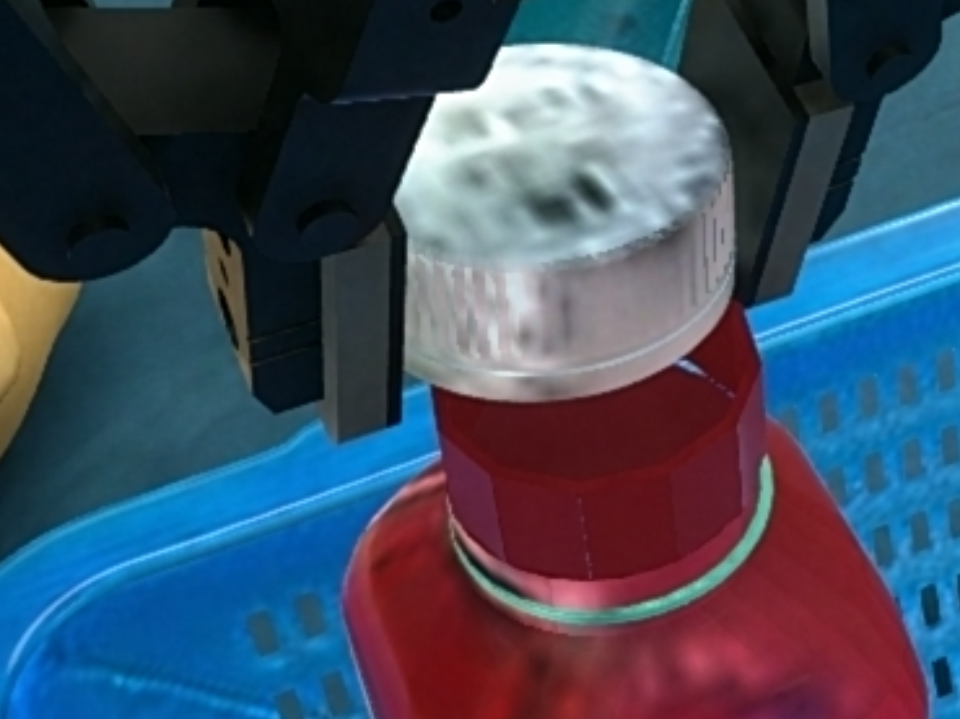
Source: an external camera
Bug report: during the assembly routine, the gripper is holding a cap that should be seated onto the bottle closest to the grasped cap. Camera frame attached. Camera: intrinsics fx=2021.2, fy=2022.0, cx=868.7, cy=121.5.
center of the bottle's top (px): [594, 365]
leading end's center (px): [545, 271]
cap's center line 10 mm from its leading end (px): [540, 196]
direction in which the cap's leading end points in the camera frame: [-0.04, 0.82, 0.58]
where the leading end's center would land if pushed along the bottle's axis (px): [548, 293]

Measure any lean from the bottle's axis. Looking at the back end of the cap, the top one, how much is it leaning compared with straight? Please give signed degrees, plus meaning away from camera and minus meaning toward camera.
+2°

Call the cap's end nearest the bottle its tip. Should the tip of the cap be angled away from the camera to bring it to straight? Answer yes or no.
yes

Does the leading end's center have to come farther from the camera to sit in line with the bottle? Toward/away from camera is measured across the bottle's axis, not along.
no

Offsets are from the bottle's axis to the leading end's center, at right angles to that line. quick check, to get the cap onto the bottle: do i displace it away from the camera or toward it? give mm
toward the camera, 12 mm

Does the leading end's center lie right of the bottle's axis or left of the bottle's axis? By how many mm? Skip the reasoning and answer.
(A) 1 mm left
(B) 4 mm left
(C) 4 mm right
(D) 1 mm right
B
